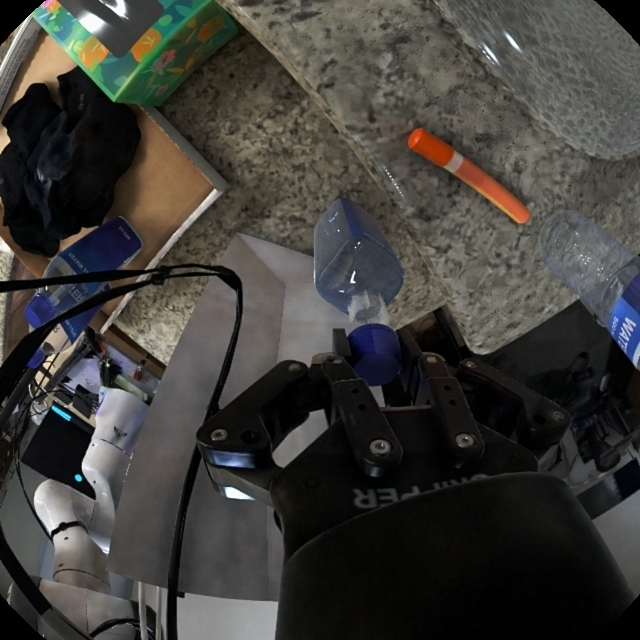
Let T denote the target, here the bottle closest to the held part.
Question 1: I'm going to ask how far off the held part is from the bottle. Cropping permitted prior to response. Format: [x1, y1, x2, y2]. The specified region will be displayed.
[320, 280, 430, 390]
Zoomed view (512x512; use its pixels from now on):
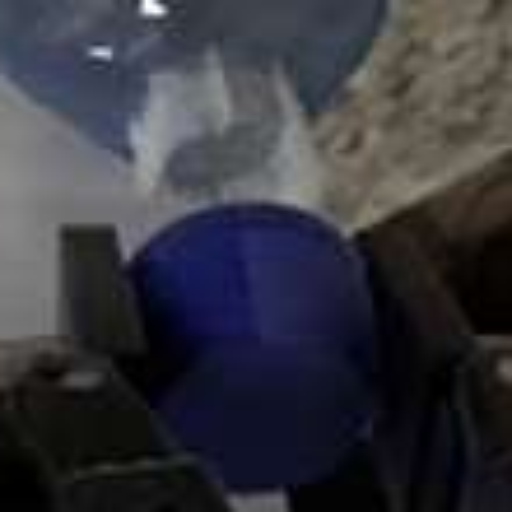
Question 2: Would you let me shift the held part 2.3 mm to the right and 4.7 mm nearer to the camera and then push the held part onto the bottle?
No. That move goes the wrong way. Swing the held part's tail end 3° further from the camera, pivoting on its leading end. Shift the held part 2.3 mm to the right and 4.7 mm further from the camera. Then slide it straight on.
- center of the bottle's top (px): (233, 188)
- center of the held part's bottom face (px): (238, 298)
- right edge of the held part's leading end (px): (363, 271)
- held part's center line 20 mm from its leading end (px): (261, 414)
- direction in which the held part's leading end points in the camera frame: [0.01, -0.60, 0.80]
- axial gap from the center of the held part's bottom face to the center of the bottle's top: 26.5 mm
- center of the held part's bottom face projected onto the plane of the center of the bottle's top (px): (212, 166)
